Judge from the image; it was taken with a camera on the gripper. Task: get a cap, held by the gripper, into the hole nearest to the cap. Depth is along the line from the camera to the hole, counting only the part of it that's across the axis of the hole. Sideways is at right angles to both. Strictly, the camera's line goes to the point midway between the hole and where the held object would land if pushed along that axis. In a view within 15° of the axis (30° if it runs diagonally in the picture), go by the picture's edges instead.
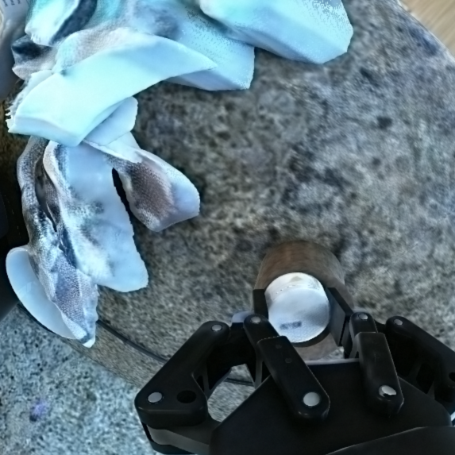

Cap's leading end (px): [294, 300]

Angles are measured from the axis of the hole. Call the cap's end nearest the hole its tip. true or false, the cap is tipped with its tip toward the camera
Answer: true

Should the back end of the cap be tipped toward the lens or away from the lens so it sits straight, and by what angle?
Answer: Toward the lens, 6°
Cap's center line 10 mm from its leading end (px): [296, 309]
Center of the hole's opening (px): [304, 321]

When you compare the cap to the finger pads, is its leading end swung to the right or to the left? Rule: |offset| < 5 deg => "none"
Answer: none

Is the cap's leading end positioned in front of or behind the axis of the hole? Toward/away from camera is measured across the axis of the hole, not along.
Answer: In front

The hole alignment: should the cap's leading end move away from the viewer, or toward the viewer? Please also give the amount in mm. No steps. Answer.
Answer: 19.5 mm away
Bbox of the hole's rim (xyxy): [272, 293, 334, 347]
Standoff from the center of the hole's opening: 2.6 mm

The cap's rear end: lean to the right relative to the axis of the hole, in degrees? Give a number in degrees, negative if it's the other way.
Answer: 0

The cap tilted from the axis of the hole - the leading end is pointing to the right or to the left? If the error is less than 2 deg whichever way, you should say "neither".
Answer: neither
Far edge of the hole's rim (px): [310, 346]
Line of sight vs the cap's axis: 34 deg
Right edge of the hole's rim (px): [334, 313]
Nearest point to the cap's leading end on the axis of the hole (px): [304, 323]
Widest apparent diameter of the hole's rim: 63 px
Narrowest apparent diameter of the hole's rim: 53 px
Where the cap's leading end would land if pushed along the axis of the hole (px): [293, 298]
